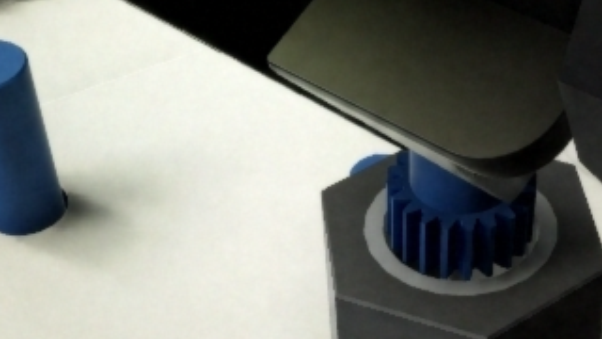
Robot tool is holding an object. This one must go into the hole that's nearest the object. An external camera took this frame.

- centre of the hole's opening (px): (460, 226)
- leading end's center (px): (459, 228)
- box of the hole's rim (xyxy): [382, 175, 538, 281]
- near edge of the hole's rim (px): (458, 281)
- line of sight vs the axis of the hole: 47 degrees
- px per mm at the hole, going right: 6.4
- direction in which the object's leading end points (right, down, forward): [0.04, 0.69, 0.72]
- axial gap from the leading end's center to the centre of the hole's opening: 1.6 mm
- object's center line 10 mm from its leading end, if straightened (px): (460, 180)
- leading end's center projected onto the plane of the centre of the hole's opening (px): (459, 236)
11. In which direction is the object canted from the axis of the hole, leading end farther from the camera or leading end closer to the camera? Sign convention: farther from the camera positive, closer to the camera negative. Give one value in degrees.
0
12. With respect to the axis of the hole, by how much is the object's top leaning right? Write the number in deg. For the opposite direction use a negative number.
+1
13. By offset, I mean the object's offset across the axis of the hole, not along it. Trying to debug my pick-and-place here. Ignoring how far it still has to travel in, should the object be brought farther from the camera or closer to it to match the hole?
Farther
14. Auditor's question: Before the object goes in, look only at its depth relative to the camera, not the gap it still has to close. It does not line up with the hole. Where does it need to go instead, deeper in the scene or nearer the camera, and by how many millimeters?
Deeper in the scene, 2.3 mm
